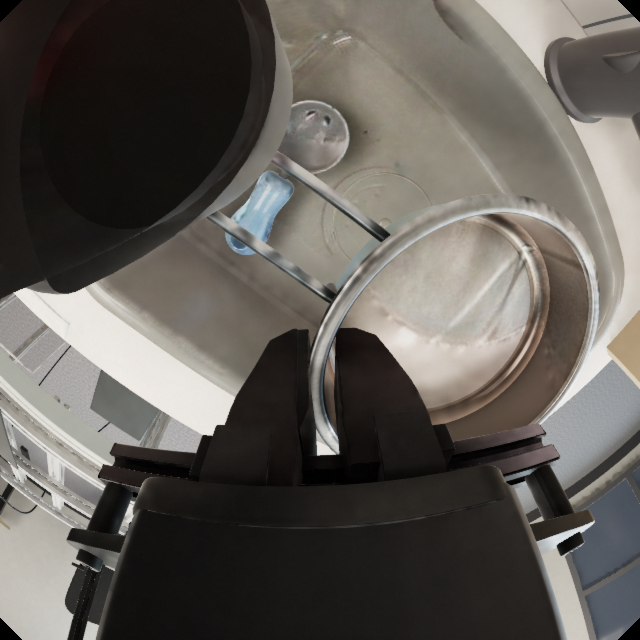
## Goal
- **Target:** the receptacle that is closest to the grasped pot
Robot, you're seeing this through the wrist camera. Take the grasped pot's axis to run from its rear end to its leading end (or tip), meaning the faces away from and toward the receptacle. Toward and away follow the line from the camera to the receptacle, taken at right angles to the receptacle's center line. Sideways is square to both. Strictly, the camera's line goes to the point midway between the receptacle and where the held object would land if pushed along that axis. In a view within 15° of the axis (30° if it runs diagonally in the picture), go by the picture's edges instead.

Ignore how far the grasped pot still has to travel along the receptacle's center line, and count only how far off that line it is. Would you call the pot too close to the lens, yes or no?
No
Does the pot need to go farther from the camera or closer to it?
Closer to the camera, by 25.8 mm.
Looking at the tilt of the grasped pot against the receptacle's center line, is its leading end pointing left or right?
Left
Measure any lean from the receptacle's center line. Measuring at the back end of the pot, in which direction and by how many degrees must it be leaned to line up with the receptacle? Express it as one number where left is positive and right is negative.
+4°
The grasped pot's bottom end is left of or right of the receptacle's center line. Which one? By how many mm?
Right, 0.2 mm
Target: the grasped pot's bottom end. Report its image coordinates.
(445, 328)
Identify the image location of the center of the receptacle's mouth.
(404, 266)
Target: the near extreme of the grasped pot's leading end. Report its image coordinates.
(380, 233)
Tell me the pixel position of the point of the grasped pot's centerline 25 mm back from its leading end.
(477, 369)
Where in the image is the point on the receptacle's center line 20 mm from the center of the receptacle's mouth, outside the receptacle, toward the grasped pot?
(421, 291)
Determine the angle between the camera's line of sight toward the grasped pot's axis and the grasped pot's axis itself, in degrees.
39 degrees
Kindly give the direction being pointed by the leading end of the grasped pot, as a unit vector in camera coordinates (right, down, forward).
[-0.05, -0.46, 0.89]
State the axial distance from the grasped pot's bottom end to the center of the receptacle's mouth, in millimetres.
7.8 mm
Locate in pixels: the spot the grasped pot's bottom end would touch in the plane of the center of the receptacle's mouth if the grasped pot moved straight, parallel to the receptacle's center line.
(438, 317)
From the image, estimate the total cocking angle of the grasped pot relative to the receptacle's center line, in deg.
4 degrees
